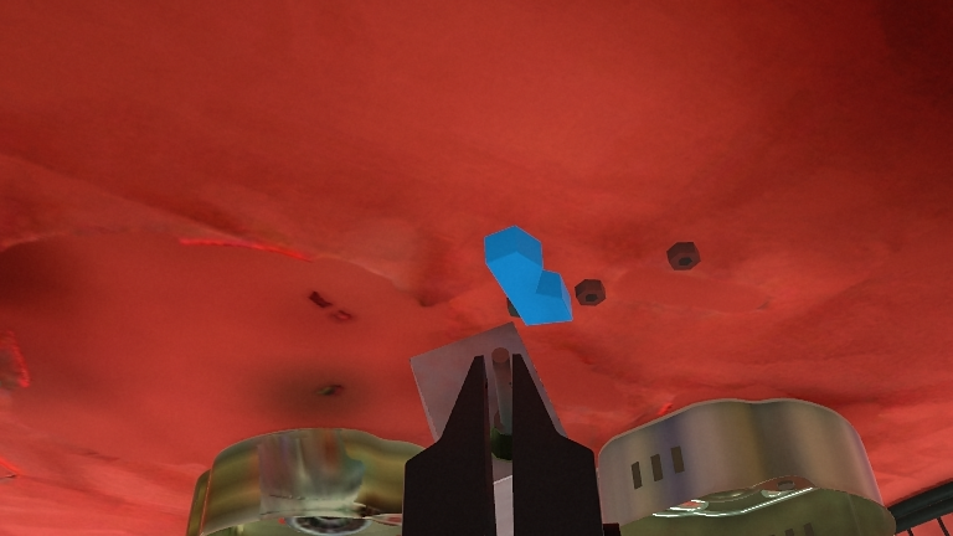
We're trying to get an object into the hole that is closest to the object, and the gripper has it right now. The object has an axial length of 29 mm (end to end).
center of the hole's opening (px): (508, 440)
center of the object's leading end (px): (509, 425)
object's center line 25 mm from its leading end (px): (501, 365)
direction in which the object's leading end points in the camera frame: [0.08, 0.59, 0.81]
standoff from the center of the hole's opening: 2 mm
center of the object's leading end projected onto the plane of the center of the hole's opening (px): (509, 430)
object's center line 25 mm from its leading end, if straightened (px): (499, 362)
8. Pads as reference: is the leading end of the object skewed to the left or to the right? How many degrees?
left, 1 deg
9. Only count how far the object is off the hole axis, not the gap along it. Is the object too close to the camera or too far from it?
Too far
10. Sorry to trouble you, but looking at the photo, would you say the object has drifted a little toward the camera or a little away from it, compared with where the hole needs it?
away
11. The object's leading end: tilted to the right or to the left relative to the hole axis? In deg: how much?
left, 1 deg
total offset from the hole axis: 2 mm
